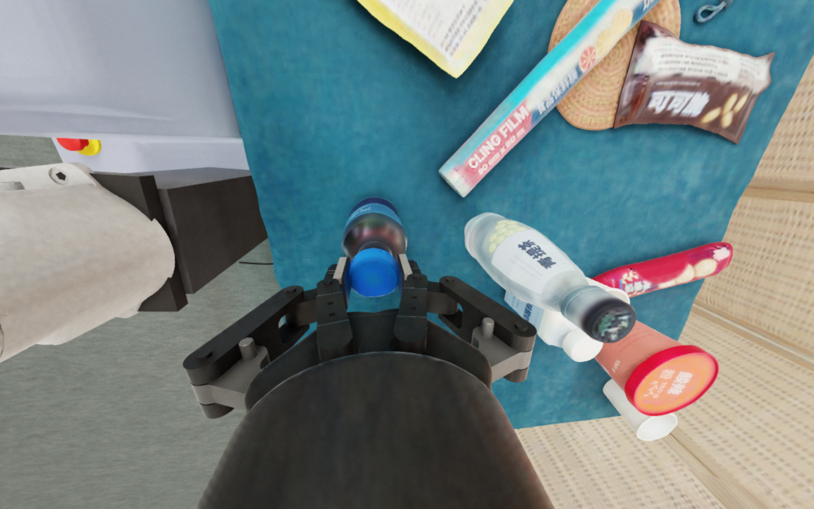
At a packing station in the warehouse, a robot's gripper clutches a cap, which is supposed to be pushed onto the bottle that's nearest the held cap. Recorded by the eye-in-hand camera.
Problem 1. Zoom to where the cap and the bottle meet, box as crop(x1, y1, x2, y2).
crop(320, 230, 420, 330)
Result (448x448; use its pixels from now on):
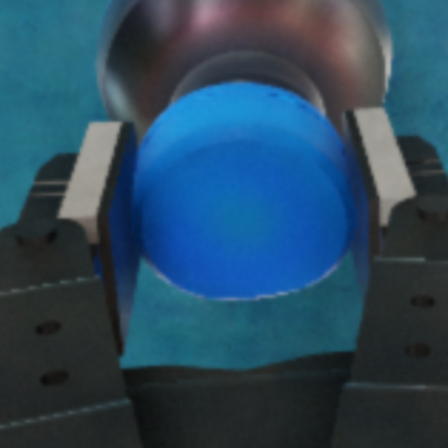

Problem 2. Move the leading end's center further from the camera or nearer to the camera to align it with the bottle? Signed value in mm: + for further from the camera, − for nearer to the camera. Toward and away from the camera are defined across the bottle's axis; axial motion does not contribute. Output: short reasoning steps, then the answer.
Leading end at (243, 175), bottle at (245, 150)
Gap along the axis ≈ 14.7 mm
Pushed straight on, it lands at (244, 140)
Its miss has a component of 10.1 px nearer to the camera
Scale that way ≈ 5.23 px/mm
Offset = 10.1 / 5.23 = 1.9 mm
Final answer: +1.9

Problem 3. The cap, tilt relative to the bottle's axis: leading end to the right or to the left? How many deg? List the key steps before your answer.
Leading end at (243, 175)
10 mm back along its center line: (243, 209)
If it were straight, that would be at (242, 202)
The difference has a component of 0.9 px to the right
At about 6.54 px/mm, that's 0.9 / 6.54 = 0.1 mm
Its back end leans asin(0.1 / 10) = 1° that way, so its leading end points to the left
Final answer: Left, 1 degree

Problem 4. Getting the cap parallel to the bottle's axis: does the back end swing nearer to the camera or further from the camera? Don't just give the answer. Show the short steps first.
If it were straight, the cap would be seen about 25° from end-on
It's seen about 31° from end-on
Its back end leans 31 - 25 = 6° further from the camera, so its leading end points nearer to the camera
Final answer: Nearer
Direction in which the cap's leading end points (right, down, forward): [-0.11, -0.47, 0.88]
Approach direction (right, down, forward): [-0.11, -0.37, 0.92]
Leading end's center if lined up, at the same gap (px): (244, 186)
